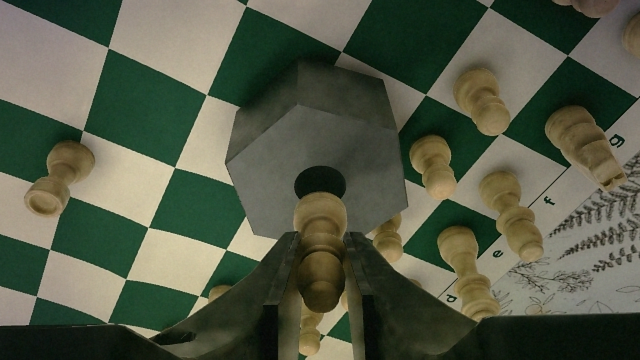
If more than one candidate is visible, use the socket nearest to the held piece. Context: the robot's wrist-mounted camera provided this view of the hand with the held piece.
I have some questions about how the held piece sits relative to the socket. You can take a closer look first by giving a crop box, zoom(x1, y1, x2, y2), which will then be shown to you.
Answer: zoom(210, 80, 460, 330)
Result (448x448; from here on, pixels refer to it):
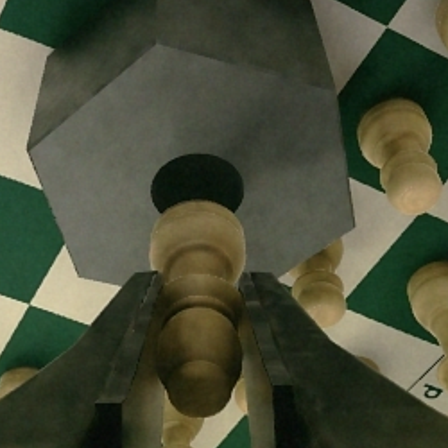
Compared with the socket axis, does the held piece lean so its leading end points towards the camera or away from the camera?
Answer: Away
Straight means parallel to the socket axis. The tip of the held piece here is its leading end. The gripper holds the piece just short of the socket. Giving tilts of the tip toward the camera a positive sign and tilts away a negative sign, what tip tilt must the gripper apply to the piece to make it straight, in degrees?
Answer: +9.6°
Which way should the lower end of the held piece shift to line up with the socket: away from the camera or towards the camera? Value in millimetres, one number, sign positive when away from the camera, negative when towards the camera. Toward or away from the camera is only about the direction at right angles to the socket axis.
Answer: -1.7
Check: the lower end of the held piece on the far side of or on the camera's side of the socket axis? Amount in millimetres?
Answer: 1.7 mm to the far side
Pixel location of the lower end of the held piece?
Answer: (197, 239)
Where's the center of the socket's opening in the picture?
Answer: (197, 191)
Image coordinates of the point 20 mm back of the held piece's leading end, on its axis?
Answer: (198, 304)
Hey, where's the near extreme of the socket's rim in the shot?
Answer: (196, 153)
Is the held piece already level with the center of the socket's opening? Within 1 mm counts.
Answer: No
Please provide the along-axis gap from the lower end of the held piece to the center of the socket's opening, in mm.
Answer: 12.1
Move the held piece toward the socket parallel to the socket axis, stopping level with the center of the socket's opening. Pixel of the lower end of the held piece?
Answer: (195, 198)
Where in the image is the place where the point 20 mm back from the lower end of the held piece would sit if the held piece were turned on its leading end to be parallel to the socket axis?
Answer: (200, 320)
